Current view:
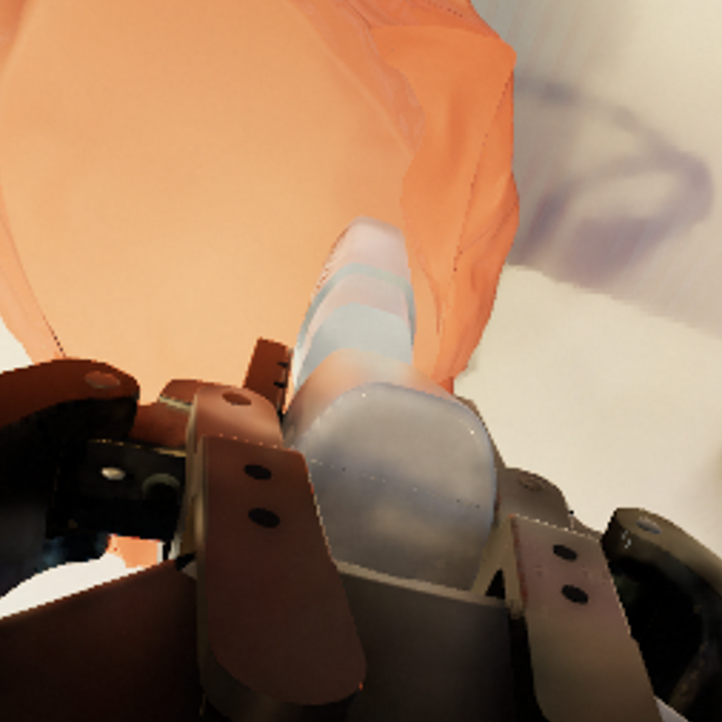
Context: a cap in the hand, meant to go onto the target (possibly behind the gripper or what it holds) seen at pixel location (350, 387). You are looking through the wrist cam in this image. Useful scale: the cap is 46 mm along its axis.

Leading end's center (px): (347, 472)
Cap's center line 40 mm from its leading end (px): (369, 546)
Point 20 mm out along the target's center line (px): (347, 424)
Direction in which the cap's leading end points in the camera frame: [-0.10, -0.08, 0.99]
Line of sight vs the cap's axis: 15.3 degrees
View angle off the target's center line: 22.6 degrees
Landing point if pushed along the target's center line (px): (353, 388)

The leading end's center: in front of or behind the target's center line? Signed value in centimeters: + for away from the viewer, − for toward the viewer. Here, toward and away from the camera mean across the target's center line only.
0.02

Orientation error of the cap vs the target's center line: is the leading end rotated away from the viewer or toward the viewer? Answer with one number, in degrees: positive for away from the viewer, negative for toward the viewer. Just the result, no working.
14.5

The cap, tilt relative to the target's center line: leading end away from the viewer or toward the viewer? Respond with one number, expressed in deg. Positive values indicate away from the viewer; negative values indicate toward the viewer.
14.5

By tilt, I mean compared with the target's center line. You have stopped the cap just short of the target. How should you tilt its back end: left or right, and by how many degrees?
Left, 5.0°

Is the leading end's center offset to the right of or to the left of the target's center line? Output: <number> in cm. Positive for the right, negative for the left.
0.07
